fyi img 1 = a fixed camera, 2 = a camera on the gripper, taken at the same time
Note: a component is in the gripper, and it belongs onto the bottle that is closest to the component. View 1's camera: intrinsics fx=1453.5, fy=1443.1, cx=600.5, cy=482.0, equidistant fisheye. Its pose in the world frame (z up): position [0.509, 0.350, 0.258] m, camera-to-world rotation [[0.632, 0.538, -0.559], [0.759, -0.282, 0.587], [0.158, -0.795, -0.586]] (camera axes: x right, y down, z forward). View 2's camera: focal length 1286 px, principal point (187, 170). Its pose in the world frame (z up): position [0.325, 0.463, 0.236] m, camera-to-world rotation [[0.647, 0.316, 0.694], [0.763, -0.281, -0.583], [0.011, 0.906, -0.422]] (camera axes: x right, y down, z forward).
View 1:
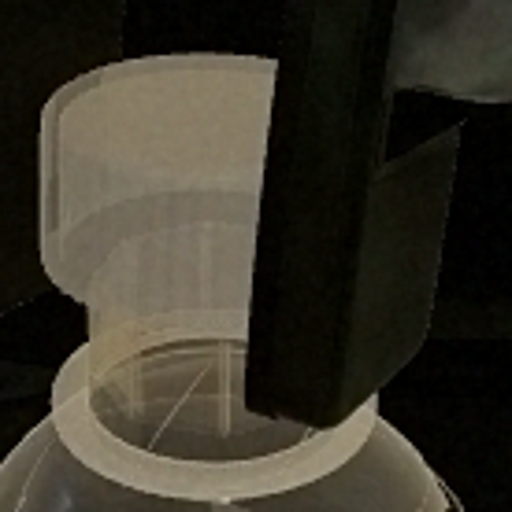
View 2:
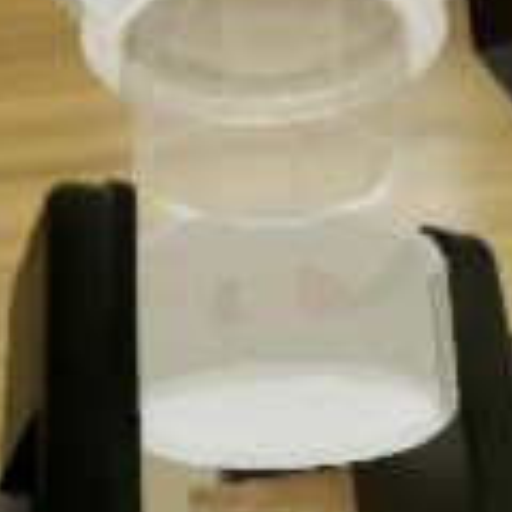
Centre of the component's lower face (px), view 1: (207, 249)
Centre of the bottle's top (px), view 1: (214, 278)
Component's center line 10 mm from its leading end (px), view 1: (211, 143)
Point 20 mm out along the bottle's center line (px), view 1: (221, 78)
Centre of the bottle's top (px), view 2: (266, 173)
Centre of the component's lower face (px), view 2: (274, 274)
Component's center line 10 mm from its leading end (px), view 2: (279, 386)
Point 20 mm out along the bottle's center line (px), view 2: (276, 407)
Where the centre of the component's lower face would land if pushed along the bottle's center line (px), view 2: (271, 204)
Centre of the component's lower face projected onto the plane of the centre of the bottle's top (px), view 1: (206, 314)

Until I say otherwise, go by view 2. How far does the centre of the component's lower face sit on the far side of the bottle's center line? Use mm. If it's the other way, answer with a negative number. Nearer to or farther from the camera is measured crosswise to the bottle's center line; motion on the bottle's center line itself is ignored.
7
